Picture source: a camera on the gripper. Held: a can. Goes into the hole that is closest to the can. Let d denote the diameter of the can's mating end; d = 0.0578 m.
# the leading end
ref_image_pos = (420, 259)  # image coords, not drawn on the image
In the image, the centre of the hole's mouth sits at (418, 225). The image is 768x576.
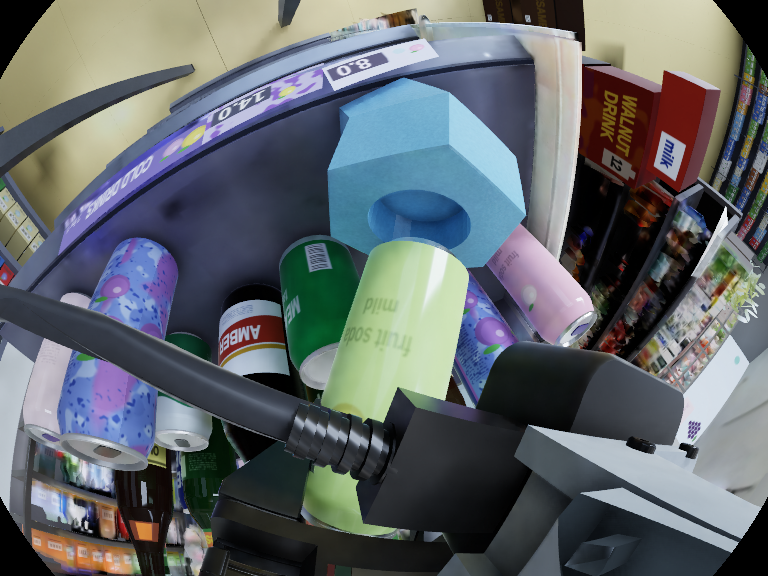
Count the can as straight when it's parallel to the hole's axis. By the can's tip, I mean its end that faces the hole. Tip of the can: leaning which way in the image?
Right
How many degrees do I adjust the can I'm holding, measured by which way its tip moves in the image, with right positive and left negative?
-6.6°
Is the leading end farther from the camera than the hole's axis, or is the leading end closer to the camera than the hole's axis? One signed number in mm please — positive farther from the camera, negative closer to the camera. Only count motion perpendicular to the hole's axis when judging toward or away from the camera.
11
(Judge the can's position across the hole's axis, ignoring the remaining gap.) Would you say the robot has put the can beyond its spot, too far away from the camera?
Yes
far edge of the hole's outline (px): (416, 252)
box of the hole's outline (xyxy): [367, 189, 470, 253]
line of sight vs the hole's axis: 53.2°
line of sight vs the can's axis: 59.5°
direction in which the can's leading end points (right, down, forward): [0.26, -0.88, 0.40]
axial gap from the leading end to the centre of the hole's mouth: 16 mm
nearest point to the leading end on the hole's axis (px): (416, 248)
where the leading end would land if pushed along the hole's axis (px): (423, 236)
